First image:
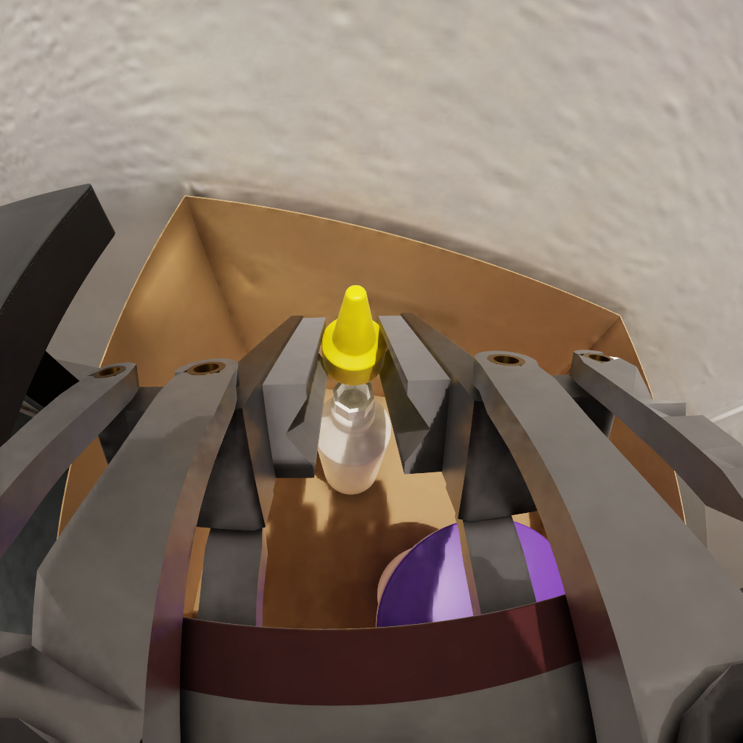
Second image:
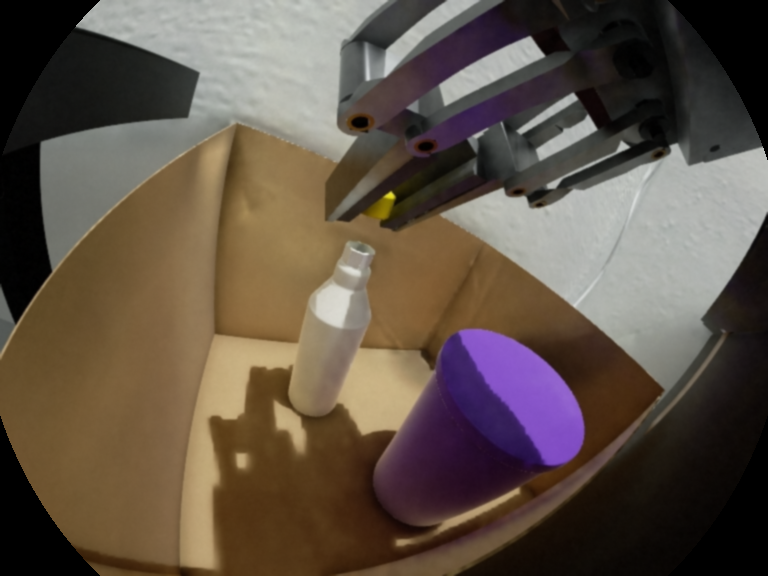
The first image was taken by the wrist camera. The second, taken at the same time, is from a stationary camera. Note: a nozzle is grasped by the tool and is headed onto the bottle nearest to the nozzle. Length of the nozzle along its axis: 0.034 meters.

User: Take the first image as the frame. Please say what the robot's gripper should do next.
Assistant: Move the nozzle 4.4 mm closer to the camera. Then push it straight on.
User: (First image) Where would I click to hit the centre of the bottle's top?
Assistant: (353, 393)
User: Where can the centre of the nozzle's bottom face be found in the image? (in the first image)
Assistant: (353, 359)
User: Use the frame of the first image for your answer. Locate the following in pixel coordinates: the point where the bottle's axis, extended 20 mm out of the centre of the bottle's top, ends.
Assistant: (354, 367)
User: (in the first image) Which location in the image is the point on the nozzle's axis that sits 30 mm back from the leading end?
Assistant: (355, 301)
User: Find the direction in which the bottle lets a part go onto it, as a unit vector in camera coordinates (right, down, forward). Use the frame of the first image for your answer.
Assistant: [-0.06, 0.47, 0.88]
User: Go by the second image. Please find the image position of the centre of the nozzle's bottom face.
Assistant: (368, 211)
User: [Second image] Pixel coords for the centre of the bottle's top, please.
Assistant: (360, 247)
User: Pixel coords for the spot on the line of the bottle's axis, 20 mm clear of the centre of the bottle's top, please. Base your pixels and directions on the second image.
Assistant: (374, 210)
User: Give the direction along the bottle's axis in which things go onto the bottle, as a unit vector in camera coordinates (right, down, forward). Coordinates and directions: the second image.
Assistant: [-0.34, 0.82, 0.45]
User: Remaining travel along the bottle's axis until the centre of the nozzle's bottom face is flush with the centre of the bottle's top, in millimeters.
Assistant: 17.5 mm
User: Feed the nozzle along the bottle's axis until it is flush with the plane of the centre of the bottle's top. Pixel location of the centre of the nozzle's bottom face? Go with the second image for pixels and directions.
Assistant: (357, 243)
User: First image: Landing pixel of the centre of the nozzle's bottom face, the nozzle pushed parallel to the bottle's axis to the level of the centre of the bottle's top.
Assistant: (352, 382)
